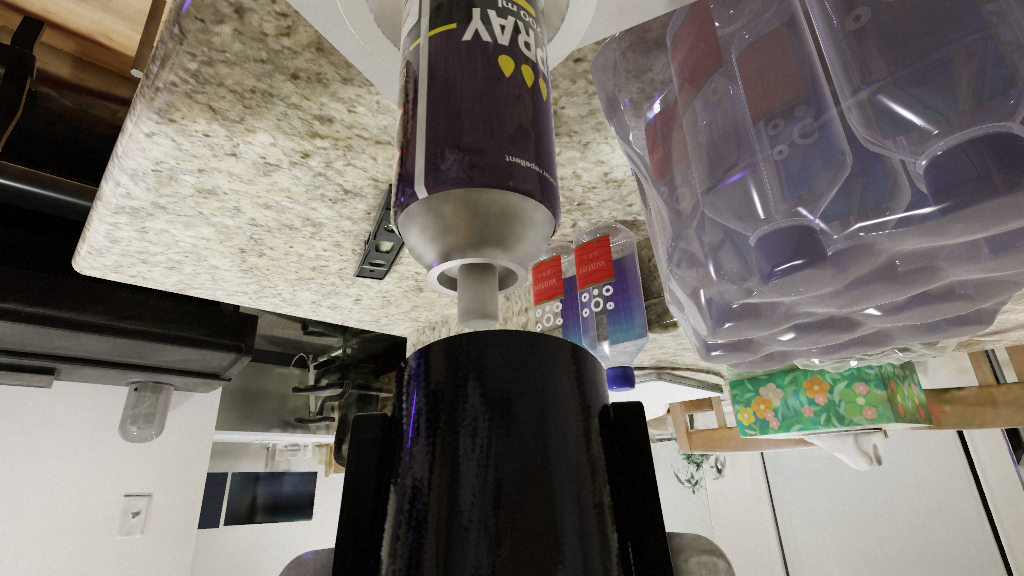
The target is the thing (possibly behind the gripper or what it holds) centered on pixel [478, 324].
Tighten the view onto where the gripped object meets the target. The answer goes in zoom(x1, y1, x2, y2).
zoom(380, 206, 750, 576)
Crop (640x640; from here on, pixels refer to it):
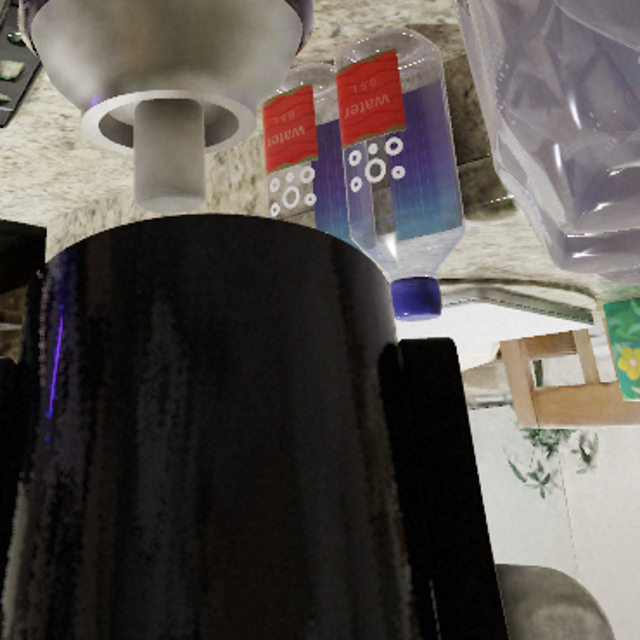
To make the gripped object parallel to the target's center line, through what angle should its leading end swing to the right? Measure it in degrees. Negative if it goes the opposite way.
-1
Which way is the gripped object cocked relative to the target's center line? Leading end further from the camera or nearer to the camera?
further
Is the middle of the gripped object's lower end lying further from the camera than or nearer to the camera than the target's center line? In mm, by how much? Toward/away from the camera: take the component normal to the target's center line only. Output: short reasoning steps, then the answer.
Leading end at (209, 314), target at (170, 205)
Gap along the axis ≈ 20.2 mm
Pushed straight on, it lands at (205, 181)
Its miss has a component of 22.8 px nearer to the camera
Scale that way ≈ 1.96 px/mm
Offset = 22.8 / 1.96 = 11.6 mm
So: 11.6 mm nearer
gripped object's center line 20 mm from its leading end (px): (210, 454)
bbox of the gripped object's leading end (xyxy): [26, 212, 390, 388]
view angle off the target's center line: 73°
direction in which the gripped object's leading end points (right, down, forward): [-0.02, -0.78, 0.63]
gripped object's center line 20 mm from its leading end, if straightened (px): (213, 462)
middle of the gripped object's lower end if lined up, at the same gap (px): (171, 329)
